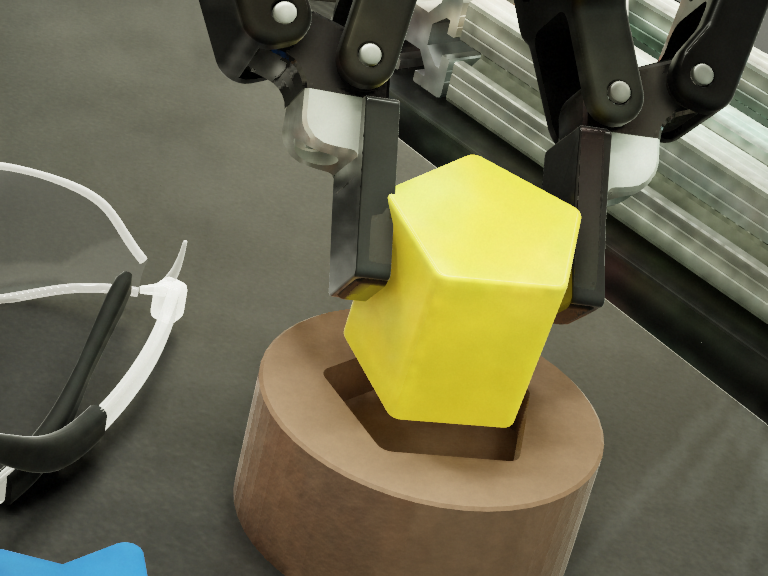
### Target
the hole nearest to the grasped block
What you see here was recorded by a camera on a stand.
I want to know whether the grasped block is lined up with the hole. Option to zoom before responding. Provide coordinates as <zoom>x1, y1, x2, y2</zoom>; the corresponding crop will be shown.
<zoom>240, 100, 700, 560</zoom>
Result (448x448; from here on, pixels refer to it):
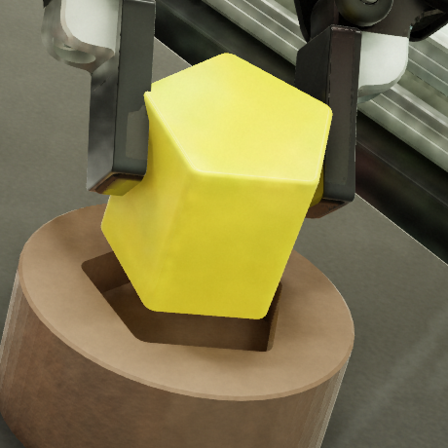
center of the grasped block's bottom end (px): (194, 256)
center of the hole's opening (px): (188, 292)
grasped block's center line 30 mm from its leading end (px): (231, 153)
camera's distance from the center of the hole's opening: 44.6 cm
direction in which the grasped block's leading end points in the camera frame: [-0.23, 0.72, 0.65]
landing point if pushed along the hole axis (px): (186, 286)

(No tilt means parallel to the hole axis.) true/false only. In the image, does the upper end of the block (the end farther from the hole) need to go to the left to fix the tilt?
true

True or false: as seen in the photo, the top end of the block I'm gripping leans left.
False

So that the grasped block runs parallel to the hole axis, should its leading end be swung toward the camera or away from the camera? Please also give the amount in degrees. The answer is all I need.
toward, 12°

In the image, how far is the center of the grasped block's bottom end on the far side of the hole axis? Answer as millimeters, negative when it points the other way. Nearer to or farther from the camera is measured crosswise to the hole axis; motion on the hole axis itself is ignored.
2.3
